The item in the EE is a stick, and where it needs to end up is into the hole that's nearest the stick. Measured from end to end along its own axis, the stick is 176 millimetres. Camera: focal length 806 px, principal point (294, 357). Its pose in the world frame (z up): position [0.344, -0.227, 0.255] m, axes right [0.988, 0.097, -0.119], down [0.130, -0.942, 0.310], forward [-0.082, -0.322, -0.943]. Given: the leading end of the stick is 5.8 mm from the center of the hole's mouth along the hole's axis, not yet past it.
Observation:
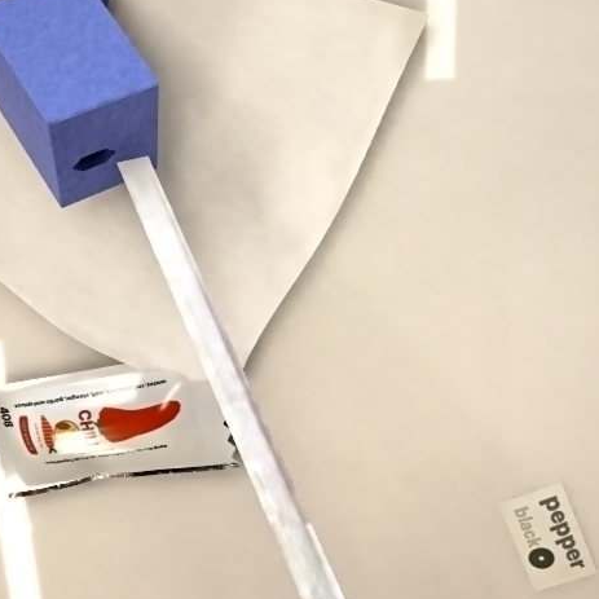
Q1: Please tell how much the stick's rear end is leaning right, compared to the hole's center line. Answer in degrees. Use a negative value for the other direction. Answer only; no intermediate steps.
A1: -9

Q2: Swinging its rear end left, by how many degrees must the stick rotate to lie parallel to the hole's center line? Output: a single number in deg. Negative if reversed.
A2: -9

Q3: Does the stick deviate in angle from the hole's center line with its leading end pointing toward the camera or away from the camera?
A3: away

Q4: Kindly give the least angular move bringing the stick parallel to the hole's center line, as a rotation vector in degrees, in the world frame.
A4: [4, 8, 6]

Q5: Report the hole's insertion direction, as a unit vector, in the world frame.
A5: [-0.67, 0.61, -0.43]

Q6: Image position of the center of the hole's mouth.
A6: (94, 159)

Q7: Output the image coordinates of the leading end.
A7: (132, 159)

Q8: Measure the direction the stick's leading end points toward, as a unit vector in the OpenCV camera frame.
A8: [-0.40, -0.84, 0.36]

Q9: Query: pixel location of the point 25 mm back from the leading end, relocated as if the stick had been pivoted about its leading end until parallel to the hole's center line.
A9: (180, 230)

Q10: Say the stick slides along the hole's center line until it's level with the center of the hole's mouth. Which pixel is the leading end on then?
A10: (121, 143)
